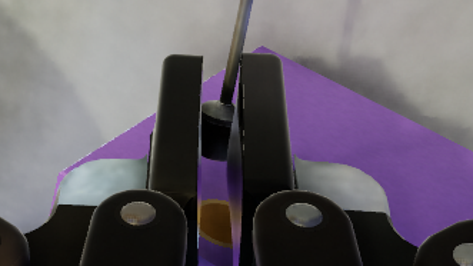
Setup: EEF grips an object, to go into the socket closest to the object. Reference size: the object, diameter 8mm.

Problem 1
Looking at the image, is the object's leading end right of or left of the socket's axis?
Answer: Left
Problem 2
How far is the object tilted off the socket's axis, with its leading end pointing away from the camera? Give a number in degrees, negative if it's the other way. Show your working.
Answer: Leading end at (214, 153)
20 mm back along its center line: (238, 41)
If it were straight, that would be at (248, 51)
The difference has a component of 7.7 px farther from the camera
At about 2.73 px/mm, that's 7.7 / 2.73 = 2.8 mm
Its tail end leans asin(2.8 / 20) = 8° that way, so its leading end points closer to the camera
=> -8
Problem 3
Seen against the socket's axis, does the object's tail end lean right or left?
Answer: Left
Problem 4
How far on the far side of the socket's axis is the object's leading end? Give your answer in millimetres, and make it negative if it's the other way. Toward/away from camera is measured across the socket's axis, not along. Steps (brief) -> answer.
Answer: Leading end at (214, 153), socket at (224, 223)
Gap along the axis ≈ 10.4 mm
Pushed straight in, it lands at (199, 201)
Its miss has a component of 12.4 px farther from the camera
Scale that way ≈ 3.43 px/mm
Offset = 12.4 / 3.43 = 3.6 mm
=> 3.6
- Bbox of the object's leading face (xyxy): [194, 143, 235, 162]
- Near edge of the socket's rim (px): (219, 241)
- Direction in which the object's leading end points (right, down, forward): [-0.16, 0.92, 0.36]
